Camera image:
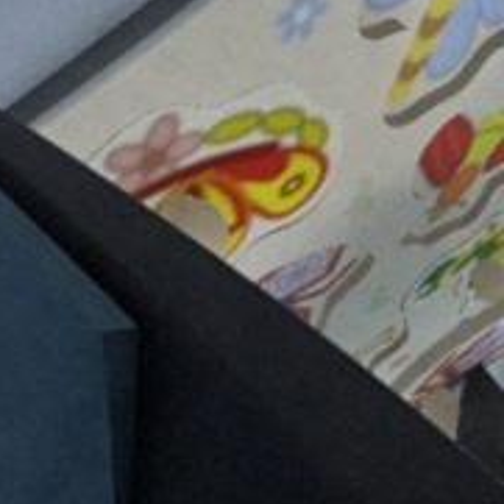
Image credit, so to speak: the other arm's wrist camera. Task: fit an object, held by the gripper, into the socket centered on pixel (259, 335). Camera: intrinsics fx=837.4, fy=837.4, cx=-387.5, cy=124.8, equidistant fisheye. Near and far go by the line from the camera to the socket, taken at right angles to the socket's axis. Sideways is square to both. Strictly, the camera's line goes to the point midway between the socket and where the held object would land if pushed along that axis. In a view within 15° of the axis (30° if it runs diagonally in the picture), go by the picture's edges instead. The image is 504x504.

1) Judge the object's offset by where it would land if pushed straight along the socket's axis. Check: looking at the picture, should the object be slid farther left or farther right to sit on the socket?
Farther left
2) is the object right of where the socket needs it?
yes
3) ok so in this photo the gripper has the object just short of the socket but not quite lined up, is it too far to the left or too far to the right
too far to the right
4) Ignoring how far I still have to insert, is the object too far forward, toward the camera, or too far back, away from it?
It's too far forward.
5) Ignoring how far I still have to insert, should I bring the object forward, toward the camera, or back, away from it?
I should bring it back.
